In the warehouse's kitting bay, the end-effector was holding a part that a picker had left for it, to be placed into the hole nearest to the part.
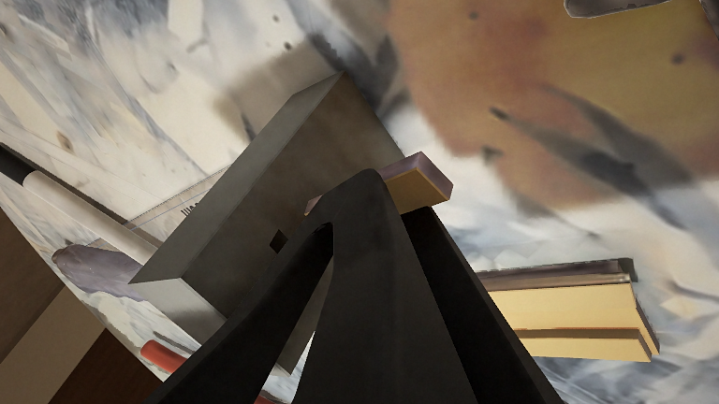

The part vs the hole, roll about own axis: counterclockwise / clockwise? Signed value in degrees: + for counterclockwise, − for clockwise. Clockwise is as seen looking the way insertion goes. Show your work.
Across its leading end, its midline runs from (302, 208) to (333, 233)
Matched to the hole, that would run from (303, 206) to (332, 235)
So it's rolled about 8° counterclockwise
So: 8
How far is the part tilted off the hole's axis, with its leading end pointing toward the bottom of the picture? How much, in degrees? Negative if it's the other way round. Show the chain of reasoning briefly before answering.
Leading end at (318, 221)
30 mm back along its center line: (419, 184)
If it were straight, that would be at (423, 200)
The difference has a component of 15.9 px toward the top of the picture
At about 5.22 px/mm, that's 15.9 / 5.22 = 3.0 mm
Its rear end leans asin(3.0 / 30) = 6° that way, so its leading end points toward the bottom of the picture
So: 6
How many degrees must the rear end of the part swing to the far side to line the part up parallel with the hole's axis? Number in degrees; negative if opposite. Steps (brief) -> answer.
Leading end at (318, 221)
30 mm back along its center line: (419, 184)
If it were straight, that would be at (423, 200)
The difference has a component of 0.5 px to the near side
At about 3.0 px/mm, that's 0.5 / 3.0 = 0.2 mm
Its rear end leans asin(0.2 / 30) = 0° that way
So: 0
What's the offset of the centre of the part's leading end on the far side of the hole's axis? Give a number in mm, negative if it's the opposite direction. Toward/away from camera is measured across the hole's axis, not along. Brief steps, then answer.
Leading end at (318, 221), hole at (288, 252)
Gap along the axis ≈ 3.9 mm
Pushed straight in, it lands at (307, 223)
Its miss has a component of 23.0 px to the far side
Scale that way ≈ 3.32 px/mm
Offset = 23.0 / 3.32 = 6.9 mm
So: 6.9
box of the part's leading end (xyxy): [299, 202, 335, 240]
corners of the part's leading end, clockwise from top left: (305, 202), (335, 226), (330, 240), (299, 215)
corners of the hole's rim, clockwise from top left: (278, 228), (308, 260), (298, 276), (268, 244)
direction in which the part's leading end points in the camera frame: [-0.70, 0.26, 0.66]
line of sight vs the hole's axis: 39°
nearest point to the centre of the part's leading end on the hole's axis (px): (300, 251)
